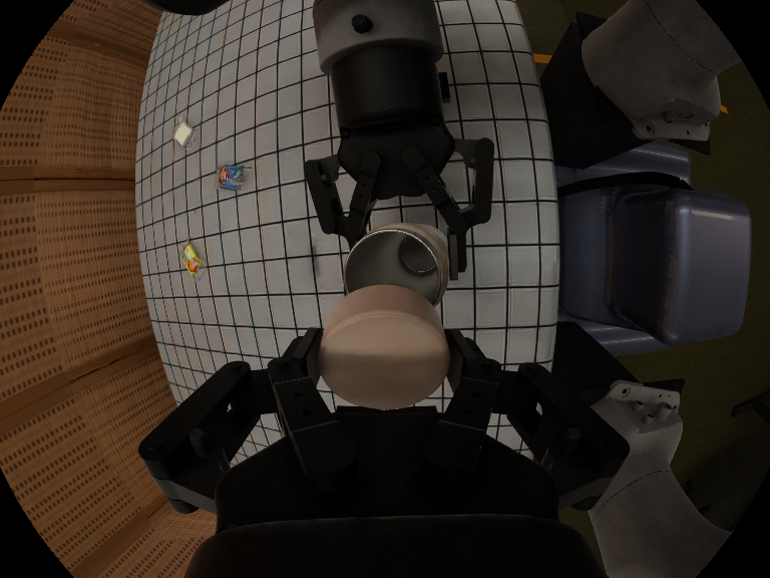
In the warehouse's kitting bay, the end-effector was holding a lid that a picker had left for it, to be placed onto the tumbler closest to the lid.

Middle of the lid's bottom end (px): (383, 336)
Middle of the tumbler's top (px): (390, 279)
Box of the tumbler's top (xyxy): [342, 227, 442, 328]
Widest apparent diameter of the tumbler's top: 101 px
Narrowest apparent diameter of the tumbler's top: 97 px
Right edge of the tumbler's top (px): (441, 281)
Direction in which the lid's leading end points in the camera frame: [-0.01, -0.47, 0.89]
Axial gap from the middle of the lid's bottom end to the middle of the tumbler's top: 12.0 mm
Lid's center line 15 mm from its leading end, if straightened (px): (376, 347)
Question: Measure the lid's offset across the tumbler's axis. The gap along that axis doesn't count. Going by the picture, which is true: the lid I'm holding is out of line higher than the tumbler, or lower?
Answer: lower
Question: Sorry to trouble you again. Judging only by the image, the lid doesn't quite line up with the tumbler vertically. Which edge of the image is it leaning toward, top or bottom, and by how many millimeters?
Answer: Bottom, 29.3 mm
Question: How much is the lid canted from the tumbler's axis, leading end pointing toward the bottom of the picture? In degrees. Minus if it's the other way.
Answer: -15
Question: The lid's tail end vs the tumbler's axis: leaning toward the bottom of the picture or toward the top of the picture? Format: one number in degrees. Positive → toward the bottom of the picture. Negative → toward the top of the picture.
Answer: +15
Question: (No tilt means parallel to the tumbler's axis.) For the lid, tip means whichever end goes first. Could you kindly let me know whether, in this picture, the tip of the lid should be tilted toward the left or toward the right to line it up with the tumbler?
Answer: The tip should be tilted toward the right.
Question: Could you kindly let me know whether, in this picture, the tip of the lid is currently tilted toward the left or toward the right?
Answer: The tip is tilted toward the left.
